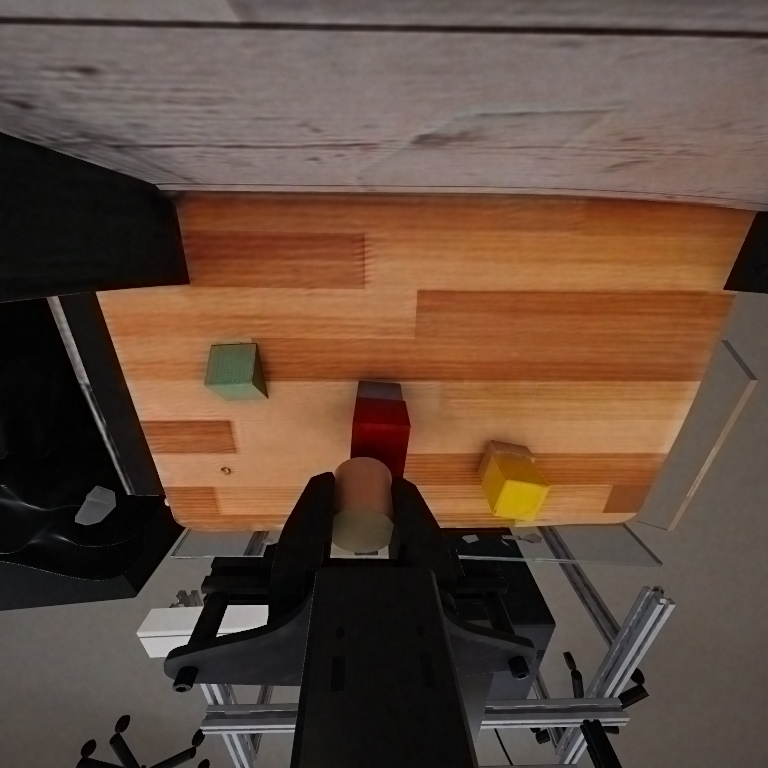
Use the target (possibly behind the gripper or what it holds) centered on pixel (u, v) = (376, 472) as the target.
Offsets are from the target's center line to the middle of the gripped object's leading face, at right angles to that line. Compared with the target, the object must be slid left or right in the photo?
Right

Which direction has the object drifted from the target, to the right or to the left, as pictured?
It has drifted to the left.

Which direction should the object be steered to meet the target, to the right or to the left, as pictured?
It should be steered to the right.

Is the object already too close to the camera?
Yes

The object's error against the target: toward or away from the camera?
Toward

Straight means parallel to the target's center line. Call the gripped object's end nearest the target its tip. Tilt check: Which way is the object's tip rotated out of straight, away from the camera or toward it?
The tip is rotated 5° toward the camera.

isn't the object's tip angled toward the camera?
yes

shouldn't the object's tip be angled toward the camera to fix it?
no
